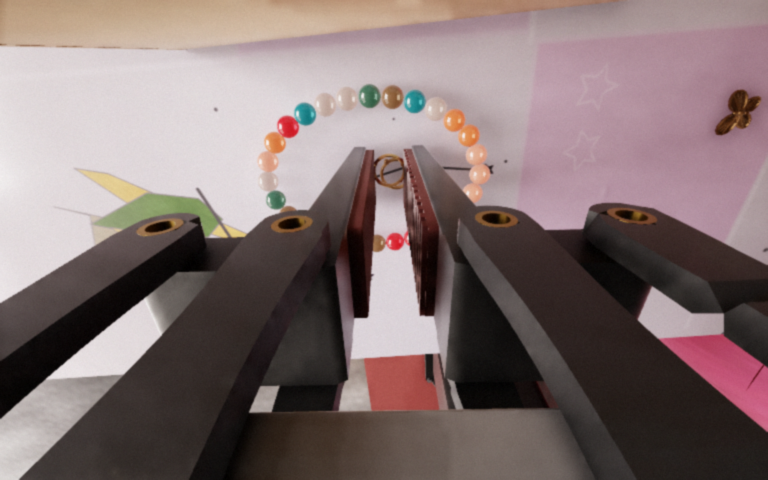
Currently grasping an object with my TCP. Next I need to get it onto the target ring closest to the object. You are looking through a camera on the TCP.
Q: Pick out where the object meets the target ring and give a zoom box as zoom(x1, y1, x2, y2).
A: zoom(350, 100, 450, 200)
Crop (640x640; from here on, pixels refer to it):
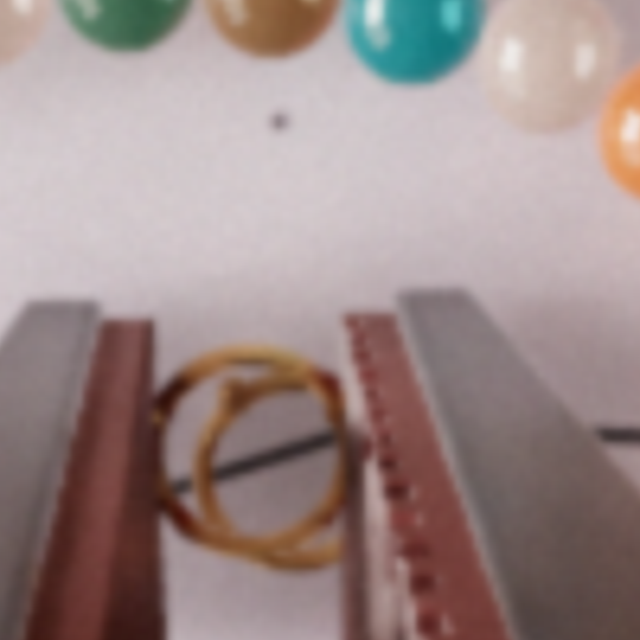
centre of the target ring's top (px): (291, 472)
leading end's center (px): (256, 445)
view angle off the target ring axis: 17°
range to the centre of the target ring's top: 12.9 cm
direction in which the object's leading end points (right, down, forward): [0.00, -0.46, 0.89]
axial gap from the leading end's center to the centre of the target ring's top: 3.5 mm
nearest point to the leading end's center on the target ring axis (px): (293, 490)
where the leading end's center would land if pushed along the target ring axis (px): (254, 428)

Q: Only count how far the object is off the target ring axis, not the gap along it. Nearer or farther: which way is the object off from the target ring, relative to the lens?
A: Nearer

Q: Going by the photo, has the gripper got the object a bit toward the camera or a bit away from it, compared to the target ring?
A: A bit toward the camera, 3.0 mm.
